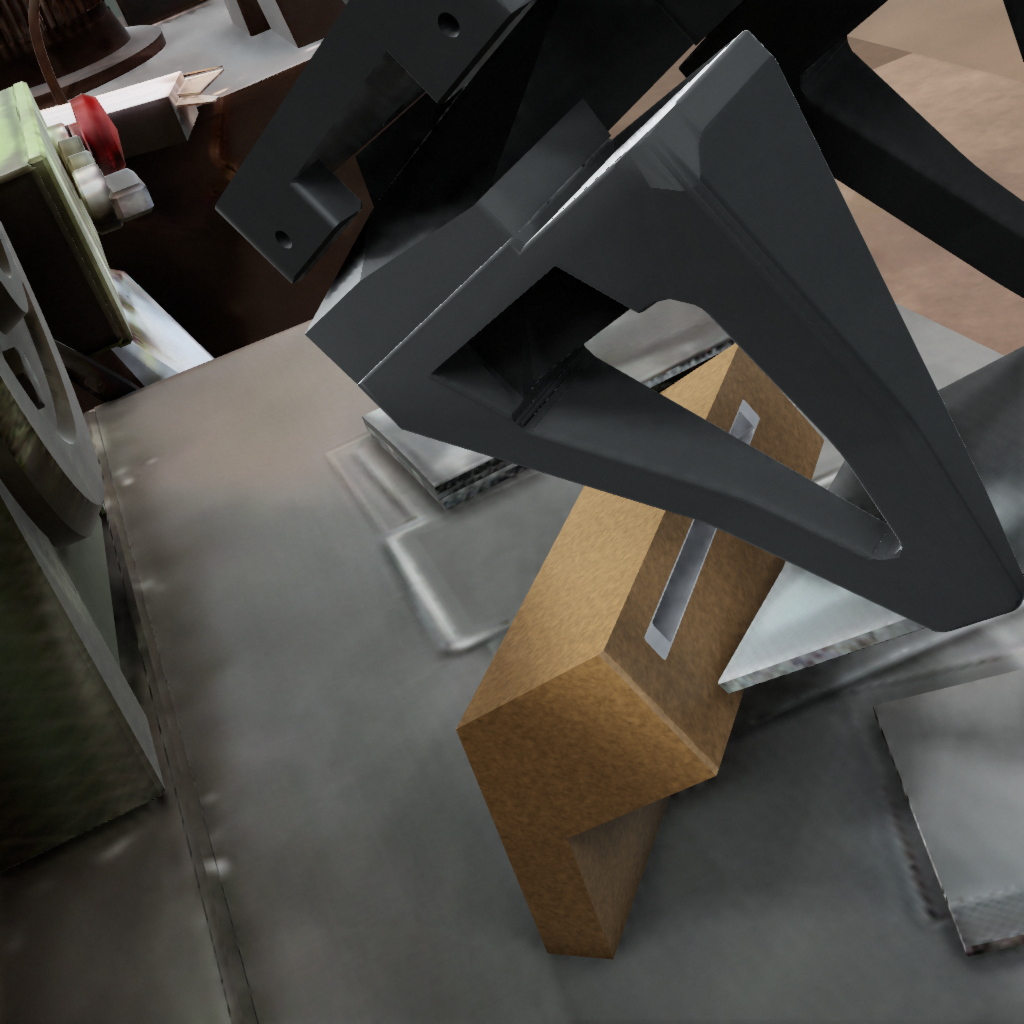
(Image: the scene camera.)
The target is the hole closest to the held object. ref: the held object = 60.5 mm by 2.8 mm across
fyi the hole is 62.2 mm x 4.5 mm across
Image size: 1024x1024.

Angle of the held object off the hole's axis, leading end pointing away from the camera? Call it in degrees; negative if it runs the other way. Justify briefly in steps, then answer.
If it were straight, the held object would be seen about 61° from end-on
It's seen about 44° from end-on
Its tail end leans 61 - 44 = 17° nearer to the camera, so its leading end points further from the camera
=> +17
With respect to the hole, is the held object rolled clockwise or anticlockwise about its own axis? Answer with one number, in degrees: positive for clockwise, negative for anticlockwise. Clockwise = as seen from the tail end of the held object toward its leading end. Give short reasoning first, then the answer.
Across its leading end, its midline runs from (794, 547) to (806, 558)
Matched to the hole, that would run from (794, 547) to (806, 558)
So it's rolled about 0°
=> 0
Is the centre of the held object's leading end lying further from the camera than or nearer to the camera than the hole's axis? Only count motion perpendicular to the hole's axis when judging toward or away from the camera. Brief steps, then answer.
Leading end at (800, 552), hole at (708, 516)
Gap along the axis ≈ 9.8 mm
Pushed straight in, it lands at (755, 576)
Its miss has a component of 11.6 px further from the camera
Scale that way ≈ 3.11 px/mm
Offset = 11.6 / 3.11 = 3.7 mm
=> Further
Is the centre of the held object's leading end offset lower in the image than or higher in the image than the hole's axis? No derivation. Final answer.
Lower
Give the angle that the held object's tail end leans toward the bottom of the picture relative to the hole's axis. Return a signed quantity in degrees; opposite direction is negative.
+2
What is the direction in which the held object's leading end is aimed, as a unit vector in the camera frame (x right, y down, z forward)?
[-0.48, 0.30, 0.82]
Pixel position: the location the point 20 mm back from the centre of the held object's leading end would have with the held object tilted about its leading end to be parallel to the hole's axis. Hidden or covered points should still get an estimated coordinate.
(900, 500)
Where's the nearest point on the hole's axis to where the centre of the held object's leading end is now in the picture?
(752, 490)
